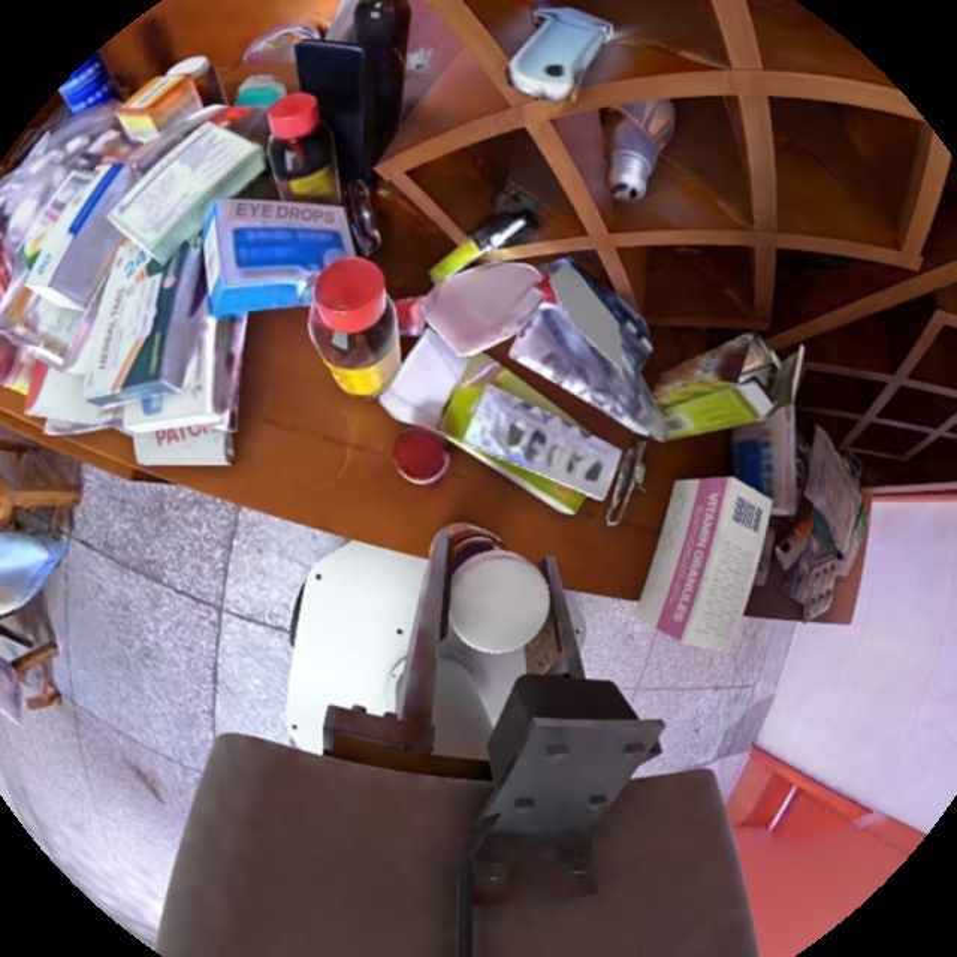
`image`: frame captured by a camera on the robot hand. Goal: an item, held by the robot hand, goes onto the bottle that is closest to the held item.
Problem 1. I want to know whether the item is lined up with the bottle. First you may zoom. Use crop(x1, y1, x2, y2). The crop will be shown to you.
crop(380, 480, 560, 660)
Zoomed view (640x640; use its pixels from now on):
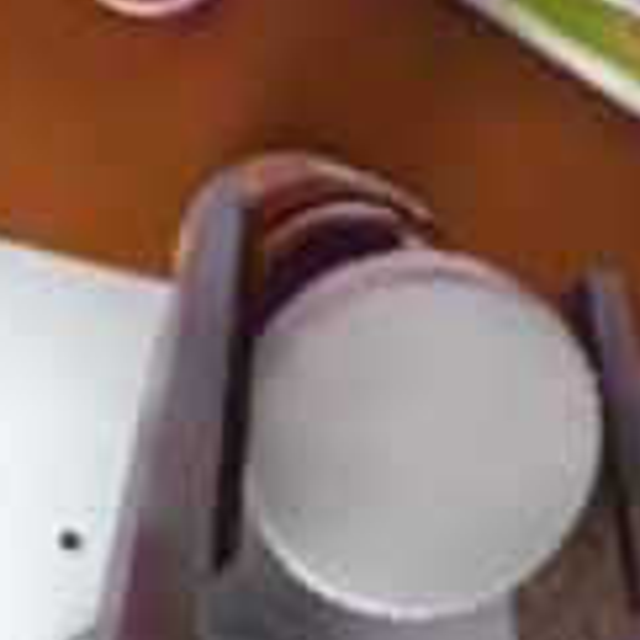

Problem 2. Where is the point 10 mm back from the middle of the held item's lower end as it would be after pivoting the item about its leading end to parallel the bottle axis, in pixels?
[430, 446]

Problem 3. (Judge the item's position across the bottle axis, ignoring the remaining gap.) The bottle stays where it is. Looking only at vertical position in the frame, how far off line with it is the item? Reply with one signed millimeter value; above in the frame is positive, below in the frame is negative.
-3.6 mm

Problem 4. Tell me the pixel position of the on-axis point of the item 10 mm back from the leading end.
[428, 450]

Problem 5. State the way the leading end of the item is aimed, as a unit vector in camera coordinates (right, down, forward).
[-0.17, 0.01, 0.99]

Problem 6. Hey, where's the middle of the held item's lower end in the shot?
[407, 421]

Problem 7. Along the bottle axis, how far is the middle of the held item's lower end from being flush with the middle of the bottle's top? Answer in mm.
30.5 mm

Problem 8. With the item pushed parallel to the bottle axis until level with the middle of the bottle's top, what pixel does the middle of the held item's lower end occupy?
[351, 361]
